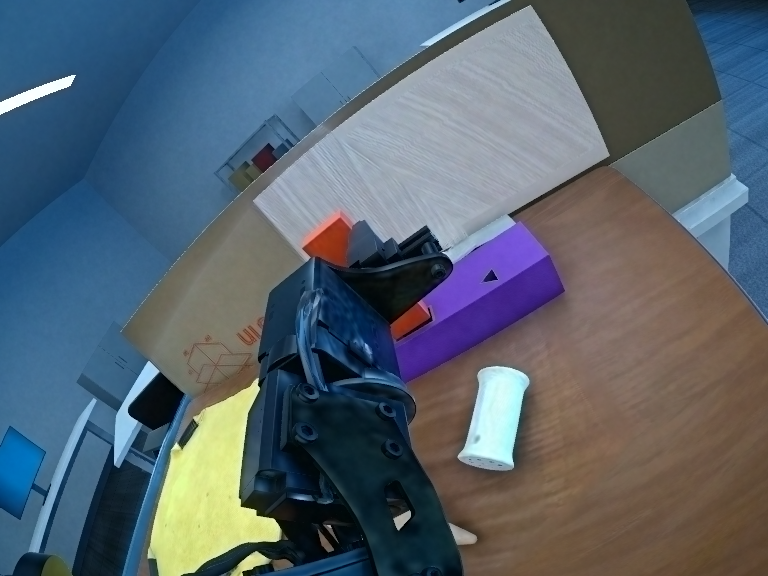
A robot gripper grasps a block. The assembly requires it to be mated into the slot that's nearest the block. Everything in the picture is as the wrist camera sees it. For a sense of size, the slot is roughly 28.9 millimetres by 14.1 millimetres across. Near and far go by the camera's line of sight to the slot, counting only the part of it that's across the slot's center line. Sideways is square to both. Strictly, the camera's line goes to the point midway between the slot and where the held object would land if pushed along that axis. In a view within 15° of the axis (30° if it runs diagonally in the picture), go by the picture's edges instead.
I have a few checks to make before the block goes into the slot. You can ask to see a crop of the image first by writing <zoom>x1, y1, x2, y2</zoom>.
<zoom>280, 190, 470, 380</zoom>
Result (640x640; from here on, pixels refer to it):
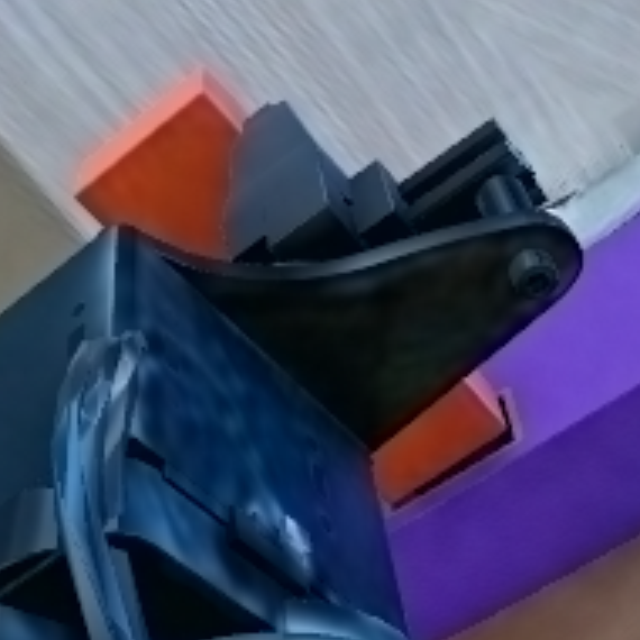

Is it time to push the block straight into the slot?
Not yet. Tilt the block's top 3° closer to the camera, pivoting on its bottom. Turn it 3° clockwise, as seen from its top. Then push it straight in.

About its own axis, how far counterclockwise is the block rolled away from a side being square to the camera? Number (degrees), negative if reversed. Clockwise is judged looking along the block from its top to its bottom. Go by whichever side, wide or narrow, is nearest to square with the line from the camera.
-18
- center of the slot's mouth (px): (447, 452)
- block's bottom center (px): (442, 448)
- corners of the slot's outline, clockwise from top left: (385, 464), (502, 393), (515, 440), (392, 512)
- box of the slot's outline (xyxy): [385, 393, 515, 512]
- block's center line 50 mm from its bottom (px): (280, 278)
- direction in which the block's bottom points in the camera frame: [0.61, 0.64, 0.47]
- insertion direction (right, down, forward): [0.60, 0.62, 0.51]
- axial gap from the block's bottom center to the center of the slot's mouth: 1.8 mm
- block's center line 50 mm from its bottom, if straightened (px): (281, 285)
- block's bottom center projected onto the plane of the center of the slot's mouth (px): (447, 453)
